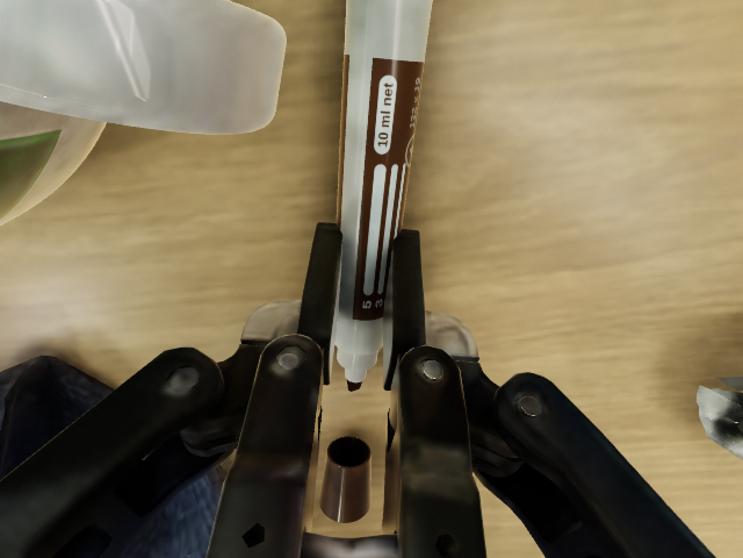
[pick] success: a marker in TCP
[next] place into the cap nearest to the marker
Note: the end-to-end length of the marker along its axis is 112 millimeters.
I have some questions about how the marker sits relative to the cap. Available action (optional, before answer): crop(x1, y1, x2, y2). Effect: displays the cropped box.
crop(230, 290, 490, 550)
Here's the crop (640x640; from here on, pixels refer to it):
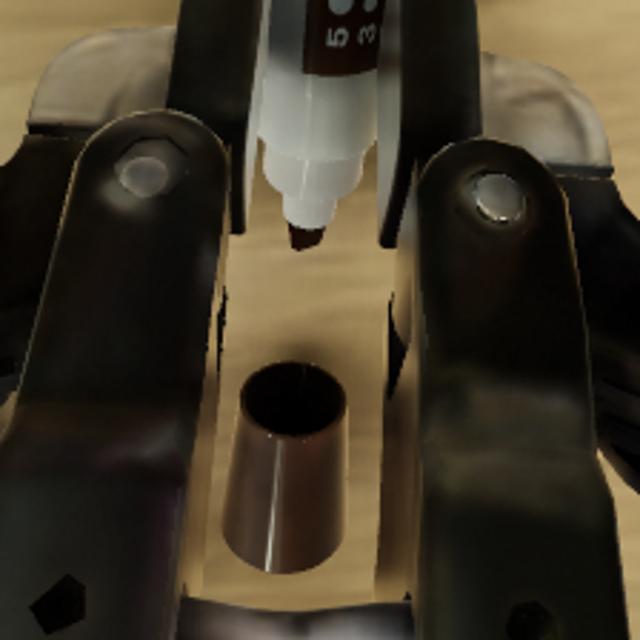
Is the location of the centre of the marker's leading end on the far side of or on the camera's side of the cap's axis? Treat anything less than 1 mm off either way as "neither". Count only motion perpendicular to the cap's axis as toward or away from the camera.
neither
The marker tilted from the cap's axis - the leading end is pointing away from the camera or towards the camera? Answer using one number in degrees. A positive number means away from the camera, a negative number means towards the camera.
6
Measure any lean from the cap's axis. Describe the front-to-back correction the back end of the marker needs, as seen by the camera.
Leaning away from the camera
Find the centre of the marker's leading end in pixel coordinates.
[307, 249]
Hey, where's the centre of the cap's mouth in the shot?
[293, 398]
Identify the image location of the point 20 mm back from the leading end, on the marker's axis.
[319, 125]
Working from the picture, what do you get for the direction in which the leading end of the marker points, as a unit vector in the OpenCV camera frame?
[-0.09, 0.88, 0.46]
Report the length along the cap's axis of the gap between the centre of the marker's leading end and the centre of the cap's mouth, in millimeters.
26
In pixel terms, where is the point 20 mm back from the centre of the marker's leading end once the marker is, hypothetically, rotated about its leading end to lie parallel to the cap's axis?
[318, 116]
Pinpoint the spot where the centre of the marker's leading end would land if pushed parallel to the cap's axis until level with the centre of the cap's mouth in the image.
[295, 400]
